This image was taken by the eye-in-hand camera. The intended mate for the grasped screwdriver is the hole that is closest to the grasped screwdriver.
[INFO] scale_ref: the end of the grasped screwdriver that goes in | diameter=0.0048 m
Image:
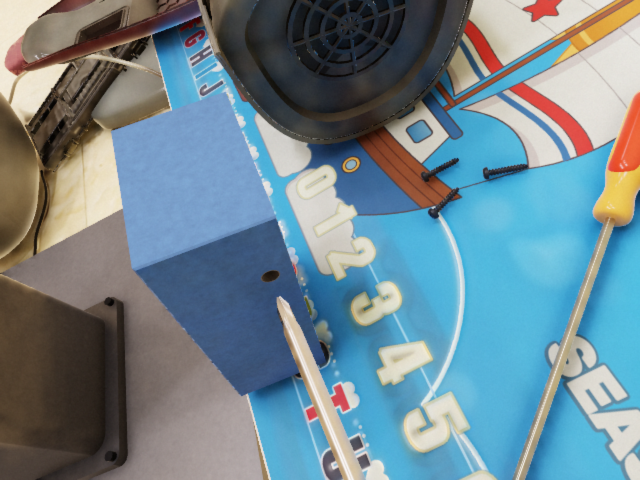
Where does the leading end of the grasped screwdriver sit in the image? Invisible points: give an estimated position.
(278, 297)
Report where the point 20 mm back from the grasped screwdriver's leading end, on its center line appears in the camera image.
(305, 361)
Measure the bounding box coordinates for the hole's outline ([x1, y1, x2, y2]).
[261, 270, 279, 281]
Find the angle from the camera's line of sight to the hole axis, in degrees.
56°
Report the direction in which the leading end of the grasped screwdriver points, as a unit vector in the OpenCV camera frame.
[-0.39, -0.78, 0.50]
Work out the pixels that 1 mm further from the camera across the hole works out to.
1.9
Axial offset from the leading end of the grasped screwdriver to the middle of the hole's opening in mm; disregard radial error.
11 mm
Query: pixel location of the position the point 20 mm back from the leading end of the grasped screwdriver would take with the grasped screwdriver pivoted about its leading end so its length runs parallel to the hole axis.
(301, 360)
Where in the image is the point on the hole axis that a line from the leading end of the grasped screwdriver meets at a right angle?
(280, 305)
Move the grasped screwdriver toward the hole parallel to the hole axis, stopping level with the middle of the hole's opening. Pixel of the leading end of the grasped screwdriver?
(267, 268)
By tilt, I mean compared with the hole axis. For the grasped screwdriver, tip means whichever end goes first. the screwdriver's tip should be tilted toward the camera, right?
no
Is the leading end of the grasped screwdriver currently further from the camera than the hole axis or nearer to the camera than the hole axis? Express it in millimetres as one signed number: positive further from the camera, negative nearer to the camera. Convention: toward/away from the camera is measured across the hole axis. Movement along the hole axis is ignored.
-4
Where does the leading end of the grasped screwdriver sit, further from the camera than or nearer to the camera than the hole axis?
nearer
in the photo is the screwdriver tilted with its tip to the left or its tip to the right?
left
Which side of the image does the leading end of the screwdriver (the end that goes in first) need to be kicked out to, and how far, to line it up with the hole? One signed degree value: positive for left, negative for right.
-3°
